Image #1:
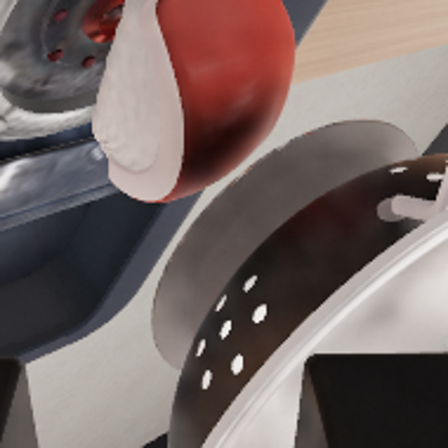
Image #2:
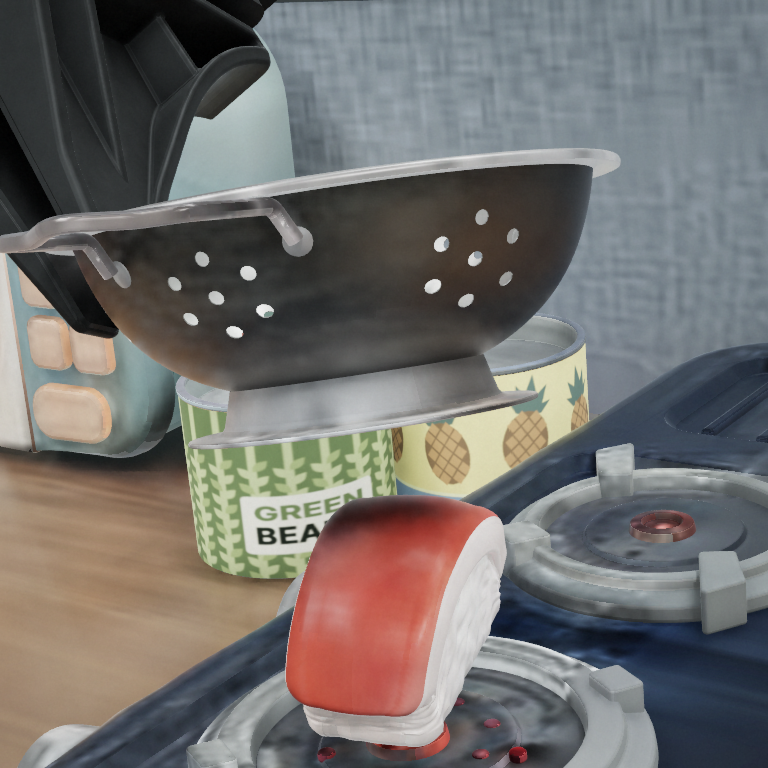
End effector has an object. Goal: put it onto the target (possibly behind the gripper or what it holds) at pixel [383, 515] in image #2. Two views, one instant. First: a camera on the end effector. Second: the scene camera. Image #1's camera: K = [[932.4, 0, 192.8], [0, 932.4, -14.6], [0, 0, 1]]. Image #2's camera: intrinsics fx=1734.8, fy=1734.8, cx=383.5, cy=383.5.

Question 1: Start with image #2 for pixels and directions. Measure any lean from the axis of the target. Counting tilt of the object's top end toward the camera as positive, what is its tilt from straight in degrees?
-16°

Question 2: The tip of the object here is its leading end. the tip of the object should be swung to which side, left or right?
left

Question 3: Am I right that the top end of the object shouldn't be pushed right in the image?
No

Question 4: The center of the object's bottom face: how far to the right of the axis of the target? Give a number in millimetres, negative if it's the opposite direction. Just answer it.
-2

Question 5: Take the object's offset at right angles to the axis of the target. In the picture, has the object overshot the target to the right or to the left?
It has overshot to the left.

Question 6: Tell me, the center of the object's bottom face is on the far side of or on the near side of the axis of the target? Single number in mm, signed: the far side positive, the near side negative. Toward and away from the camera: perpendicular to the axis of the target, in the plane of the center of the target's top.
-7

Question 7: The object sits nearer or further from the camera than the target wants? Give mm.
Nearer, 7 mm.
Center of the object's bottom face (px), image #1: (292, 250)
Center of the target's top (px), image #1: (231, 151)
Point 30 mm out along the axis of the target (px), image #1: (336, 276)
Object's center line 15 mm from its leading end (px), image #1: (342, 309)
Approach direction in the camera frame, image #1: [-0.59, -0.64, 0.50]
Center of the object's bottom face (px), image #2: (364, 423)
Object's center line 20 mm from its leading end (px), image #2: (346, 307)
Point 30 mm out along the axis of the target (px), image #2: (366, 355)
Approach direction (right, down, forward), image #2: [0.09, 0.95, 0.31]
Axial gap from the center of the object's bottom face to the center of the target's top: 20 mm
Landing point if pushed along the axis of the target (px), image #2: (375, 531)
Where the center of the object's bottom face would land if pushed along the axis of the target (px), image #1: (227, 171)

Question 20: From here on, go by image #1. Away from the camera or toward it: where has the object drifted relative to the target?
Away from it

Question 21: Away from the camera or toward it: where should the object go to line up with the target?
Toward it
